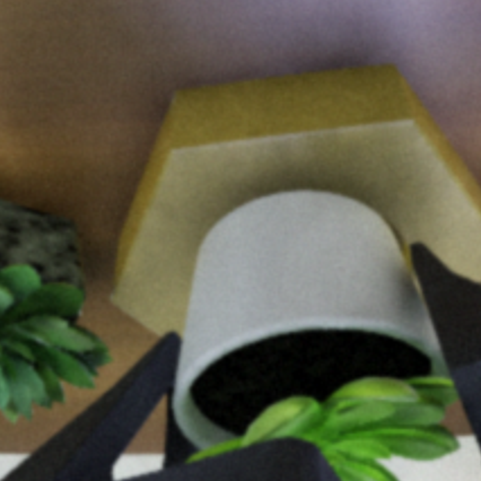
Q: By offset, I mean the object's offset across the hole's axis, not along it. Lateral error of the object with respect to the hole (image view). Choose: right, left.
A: Left
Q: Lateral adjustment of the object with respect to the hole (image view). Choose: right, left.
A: Right
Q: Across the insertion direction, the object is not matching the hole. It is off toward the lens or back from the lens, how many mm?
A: Toward the lens, 19.2 mm.
